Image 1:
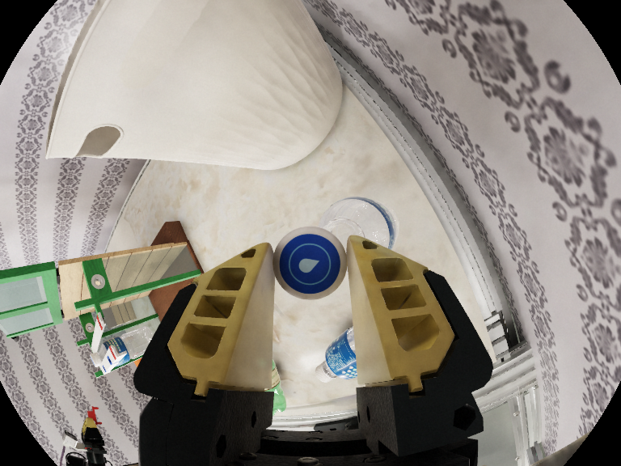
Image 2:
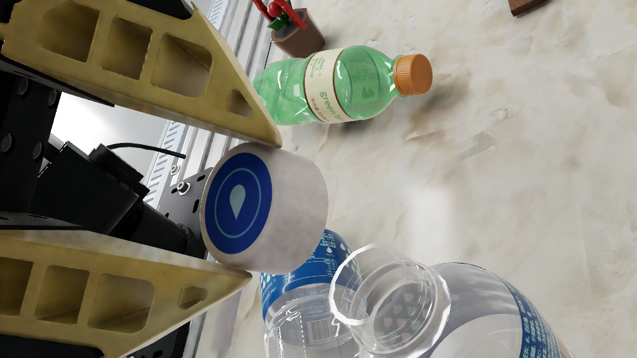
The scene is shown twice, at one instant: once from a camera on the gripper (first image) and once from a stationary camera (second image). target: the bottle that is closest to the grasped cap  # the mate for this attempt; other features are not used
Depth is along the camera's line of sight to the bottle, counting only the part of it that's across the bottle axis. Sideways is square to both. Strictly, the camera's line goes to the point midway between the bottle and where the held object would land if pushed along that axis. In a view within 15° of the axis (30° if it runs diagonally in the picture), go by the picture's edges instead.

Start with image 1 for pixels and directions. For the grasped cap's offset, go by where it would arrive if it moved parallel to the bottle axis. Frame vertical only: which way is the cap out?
Toward the bottom
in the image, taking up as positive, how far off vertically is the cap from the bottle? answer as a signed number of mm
-1.7 mm
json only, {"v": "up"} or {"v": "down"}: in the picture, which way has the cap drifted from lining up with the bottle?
{"v": "down"}
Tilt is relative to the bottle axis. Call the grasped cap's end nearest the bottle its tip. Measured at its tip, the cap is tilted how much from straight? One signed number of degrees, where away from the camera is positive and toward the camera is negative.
+21.8°
